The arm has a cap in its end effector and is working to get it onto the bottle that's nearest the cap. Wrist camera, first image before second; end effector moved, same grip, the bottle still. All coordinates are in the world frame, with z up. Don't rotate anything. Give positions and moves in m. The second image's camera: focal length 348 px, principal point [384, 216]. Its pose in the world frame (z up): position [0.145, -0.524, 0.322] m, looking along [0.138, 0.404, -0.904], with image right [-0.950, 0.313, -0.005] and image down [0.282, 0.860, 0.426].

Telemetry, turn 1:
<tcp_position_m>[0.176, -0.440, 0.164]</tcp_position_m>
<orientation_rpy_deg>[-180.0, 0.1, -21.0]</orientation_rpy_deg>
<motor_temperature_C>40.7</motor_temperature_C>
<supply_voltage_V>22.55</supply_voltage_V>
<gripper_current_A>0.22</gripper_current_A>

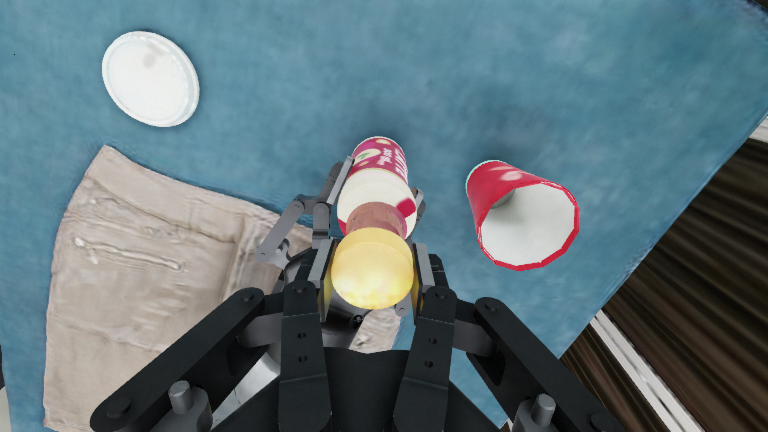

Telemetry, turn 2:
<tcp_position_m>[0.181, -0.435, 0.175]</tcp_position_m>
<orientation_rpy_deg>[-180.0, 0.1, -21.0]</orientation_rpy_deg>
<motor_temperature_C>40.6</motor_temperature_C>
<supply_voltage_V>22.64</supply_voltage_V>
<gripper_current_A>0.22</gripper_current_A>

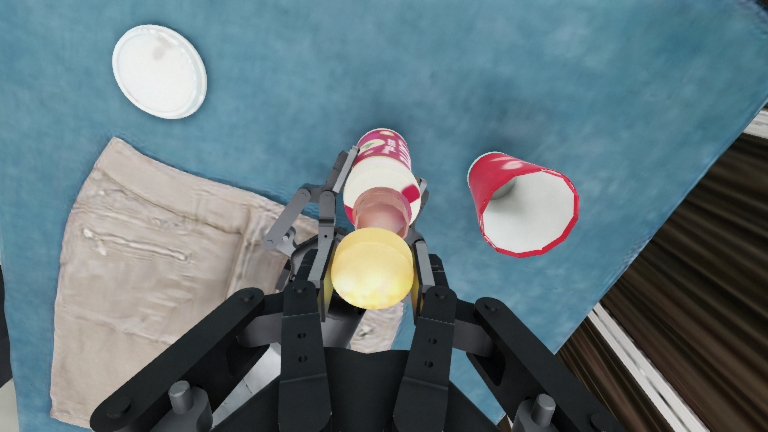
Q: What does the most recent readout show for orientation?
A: [-180.0, 0.1, -21.0]

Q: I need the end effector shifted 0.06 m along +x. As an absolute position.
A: [0.241, -0.435, 0.175]
